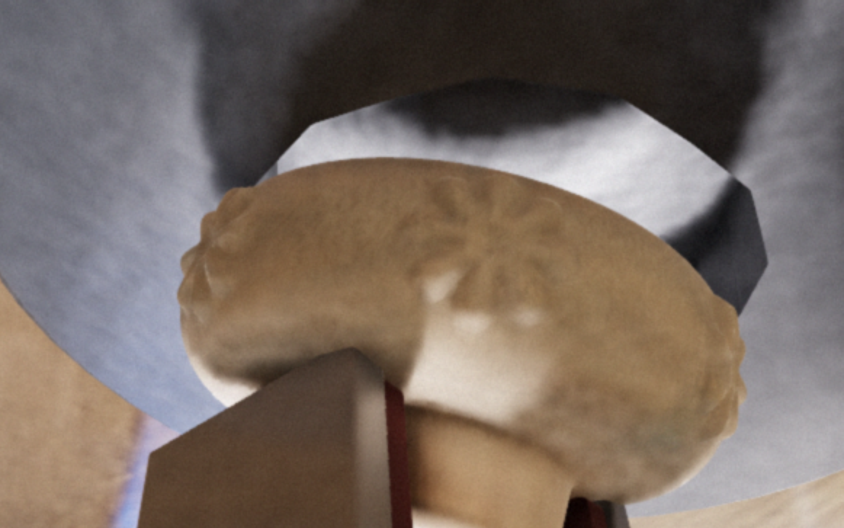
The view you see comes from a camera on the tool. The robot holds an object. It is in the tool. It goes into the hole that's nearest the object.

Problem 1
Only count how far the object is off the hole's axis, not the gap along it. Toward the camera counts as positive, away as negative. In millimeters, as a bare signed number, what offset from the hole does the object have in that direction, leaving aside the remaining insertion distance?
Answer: 10.9
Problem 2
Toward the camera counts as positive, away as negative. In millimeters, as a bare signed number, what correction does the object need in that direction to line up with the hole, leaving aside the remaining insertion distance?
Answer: -10.9
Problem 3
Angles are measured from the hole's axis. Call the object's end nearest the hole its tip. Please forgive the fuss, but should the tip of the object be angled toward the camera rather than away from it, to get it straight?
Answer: No
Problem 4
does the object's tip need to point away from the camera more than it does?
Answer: yes
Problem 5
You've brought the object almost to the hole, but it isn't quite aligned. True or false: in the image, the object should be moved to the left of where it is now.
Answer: False
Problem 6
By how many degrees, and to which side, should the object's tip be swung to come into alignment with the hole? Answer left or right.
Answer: 8 degrees, left
